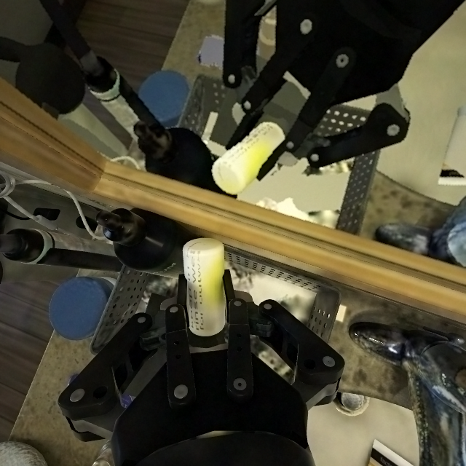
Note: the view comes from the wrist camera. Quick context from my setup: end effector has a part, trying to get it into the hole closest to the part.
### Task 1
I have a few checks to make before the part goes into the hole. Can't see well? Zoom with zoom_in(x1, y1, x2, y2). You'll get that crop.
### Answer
zoom_in(150, 210, 330, 390)
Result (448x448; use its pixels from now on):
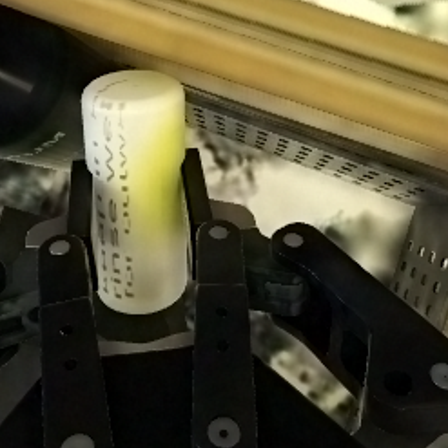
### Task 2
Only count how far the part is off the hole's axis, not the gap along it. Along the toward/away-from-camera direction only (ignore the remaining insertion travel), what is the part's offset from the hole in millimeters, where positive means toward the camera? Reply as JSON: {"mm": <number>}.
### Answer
{"mm": 2.1}
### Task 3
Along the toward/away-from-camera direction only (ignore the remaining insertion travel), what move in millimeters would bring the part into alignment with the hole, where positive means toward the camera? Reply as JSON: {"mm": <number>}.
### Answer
{"mm": -2.1}
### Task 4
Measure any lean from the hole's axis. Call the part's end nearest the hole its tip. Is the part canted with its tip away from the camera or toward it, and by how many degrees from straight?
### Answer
Tip away from the camera, 13°
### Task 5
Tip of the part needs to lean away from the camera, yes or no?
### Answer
No
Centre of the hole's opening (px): (127, 319)
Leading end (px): (142, 288)
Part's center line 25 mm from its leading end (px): (138, 228)
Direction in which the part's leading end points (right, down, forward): [0.02, 0.93, 0.36]
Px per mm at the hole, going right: 2.8
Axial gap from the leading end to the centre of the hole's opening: 14.7 mm
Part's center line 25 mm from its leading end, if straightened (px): (168, 227)
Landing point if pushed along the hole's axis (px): (127, 323)
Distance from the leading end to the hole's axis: 2.2 mm
